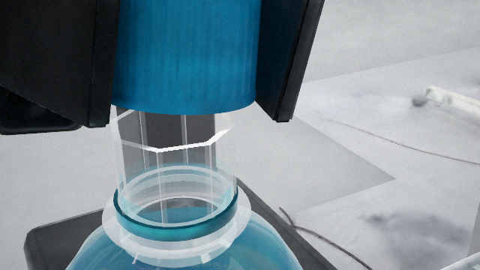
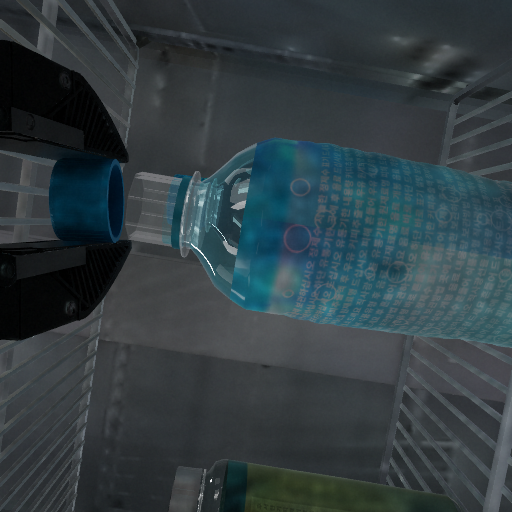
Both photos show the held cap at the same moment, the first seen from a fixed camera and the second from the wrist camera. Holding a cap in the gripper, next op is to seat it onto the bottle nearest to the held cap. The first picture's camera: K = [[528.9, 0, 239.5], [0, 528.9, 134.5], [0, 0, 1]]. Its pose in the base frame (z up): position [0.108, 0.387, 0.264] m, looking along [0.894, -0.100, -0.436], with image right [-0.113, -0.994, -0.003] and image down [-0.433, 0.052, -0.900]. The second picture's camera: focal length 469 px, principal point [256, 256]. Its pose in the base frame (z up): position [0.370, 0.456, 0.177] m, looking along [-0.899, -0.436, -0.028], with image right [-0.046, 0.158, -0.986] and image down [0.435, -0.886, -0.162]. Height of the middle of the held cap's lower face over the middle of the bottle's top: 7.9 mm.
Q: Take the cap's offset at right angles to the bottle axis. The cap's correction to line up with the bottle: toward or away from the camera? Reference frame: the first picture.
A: Away
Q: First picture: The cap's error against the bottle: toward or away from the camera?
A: Toward
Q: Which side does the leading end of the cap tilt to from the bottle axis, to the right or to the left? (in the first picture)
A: left
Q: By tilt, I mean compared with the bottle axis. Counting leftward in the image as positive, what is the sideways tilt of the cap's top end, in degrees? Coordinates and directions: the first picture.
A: -6°
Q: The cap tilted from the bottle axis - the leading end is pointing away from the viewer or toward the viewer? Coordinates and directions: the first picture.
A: toward
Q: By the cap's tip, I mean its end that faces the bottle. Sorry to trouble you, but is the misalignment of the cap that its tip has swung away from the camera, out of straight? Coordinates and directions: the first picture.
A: No
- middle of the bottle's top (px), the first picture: [171, 122]
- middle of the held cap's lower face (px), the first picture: [174, 91]
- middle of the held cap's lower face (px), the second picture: [116, 201]
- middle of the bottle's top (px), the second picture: [135, 205]
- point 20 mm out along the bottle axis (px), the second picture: [81, 196]
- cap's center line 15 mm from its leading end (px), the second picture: [75, 200]
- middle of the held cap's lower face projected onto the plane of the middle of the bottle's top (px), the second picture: [137, 205]
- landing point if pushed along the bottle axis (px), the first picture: [176, 128]
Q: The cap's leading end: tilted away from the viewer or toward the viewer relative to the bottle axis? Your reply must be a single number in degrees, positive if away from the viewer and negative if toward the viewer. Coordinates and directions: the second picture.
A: 4
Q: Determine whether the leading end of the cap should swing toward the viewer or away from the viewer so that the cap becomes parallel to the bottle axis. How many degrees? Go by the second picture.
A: 4° toward
